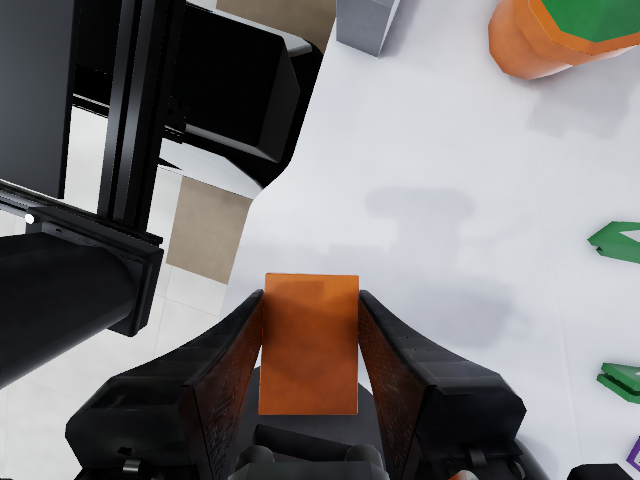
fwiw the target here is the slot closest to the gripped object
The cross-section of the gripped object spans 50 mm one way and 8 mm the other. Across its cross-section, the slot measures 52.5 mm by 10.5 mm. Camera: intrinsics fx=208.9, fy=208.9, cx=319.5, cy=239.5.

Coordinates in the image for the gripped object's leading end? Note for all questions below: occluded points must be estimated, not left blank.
[308, 410]
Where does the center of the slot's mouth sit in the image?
[304, 446]
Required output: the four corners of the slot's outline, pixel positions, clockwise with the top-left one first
[257, 423], [355, 446], [357, 472], [249, 446]
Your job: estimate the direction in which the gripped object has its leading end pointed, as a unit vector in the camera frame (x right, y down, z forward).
[-0.03, 1.00, -0.09]
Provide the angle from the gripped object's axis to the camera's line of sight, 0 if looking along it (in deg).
56
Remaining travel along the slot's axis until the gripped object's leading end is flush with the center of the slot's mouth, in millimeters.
13.8 mm
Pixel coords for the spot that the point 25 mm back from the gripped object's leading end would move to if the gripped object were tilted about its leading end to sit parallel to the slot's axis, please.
[317, 369]
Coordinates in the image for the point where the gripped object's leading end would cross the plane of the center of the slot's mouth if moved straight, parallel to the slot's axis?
[304, 431]
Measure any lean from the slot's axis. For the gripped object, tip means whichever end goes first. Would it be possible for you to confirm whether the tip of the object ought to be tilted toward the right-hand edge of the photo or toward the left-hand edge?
It ought to be tilted toward the left-hand edge.
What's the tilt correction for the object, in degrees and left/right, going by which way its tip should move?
11° left
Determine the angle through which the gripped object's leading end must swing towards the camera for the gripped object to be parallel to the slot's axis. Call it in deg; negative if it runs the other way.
-15
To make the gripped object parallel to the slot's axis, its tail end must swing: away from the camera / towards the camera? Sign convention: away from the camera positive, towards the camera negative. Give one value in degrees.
-15
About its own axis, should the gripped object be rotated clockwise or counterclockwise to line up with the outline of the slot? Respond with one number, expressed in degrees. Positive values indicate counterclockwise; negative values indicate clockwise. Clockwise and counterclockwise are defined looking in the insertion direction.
-5
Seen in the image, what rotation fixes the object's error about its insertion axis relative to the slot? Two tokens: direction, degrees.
clockwise 5
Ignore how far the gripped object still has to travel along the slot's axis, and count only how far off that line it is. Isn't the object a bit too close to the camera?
No
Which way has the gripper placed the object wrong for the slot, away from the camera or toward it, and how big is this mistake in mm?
Away from the camera, 6.7 mm.
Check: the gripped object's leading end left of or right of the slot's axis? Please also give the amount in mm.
1.8 mm left
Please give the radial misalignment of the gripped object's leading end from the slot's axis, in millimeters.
6.9
